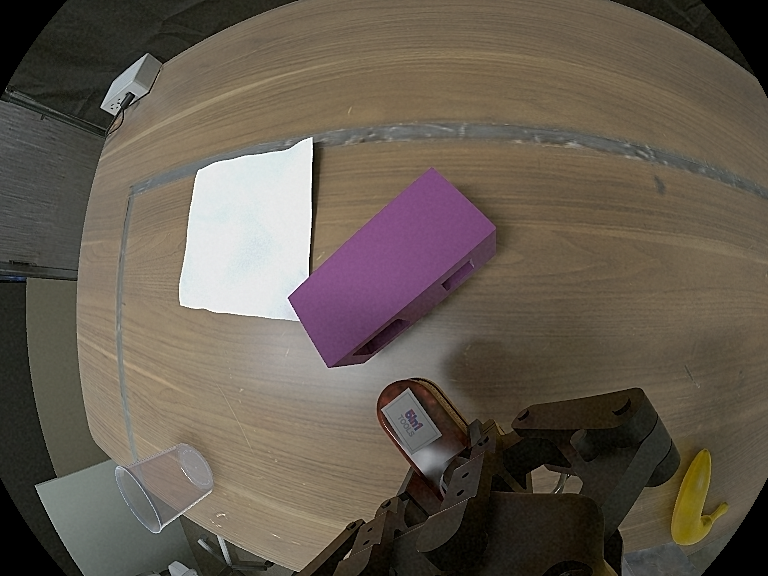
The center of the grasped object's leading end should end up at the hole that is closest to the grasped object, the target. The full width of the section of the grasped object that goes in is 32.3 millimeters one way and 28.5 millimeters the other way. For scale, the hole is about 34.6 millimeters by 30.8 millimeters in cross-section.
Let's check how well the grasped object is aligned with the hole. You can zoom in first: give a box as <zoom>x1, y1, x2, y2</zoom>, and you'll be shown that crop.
<zoom>270, 230, 510, 470</zoom>
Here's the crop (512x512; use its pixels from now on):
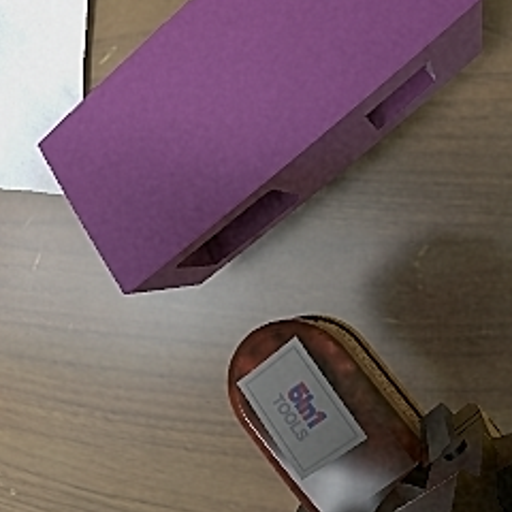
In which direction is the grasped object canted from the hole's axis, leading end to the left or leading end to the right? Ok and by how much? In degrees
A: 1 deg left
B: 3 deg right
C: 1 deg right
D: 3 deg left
D
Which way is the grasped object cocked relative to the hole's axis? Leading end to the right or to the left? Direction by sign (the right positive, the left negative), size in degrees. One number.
-3
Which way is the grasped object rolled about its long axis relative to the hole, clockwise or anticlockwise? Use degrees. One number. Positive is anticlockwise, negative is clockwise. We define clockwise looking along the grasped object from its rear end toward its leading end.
-2
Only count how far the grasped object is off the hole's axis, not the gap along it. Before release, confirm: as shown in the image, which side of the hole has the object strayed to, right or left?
Left
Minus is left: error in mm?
-9.8 mm
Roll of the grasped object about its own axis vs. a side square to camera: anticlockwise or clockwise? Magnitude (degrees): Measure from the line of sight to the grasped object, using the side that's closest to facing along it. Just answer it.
anticlockwise, 18 deg
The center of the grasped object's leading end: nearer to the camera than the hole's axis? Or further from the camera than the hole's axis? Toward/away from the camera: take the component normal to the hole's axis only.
nearer
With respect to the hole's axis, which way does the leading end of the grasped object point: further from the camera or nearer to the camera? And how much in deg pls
further, 4 deg
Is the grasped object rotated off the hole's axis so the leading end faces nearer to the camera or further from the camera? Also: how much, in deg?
further, 4 deg
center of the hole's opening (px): [241, 231]
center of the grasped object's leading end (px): [265, 329]
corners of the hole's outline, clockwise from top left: [171, 269], [271, 188], [303, 196], [217, 265]
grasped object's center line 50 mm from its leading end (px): [389, 481]
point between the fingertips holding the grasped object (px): [395, 492]
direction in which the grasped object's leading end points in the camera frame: [-0.60, -0.69, 0.41]
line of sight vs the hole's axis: 77 deg
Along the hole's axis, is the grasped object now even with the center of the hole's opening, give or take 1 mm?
no
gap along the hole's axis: 27.3 mm
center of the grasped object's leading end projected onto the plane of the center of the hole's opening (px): [206, 244]
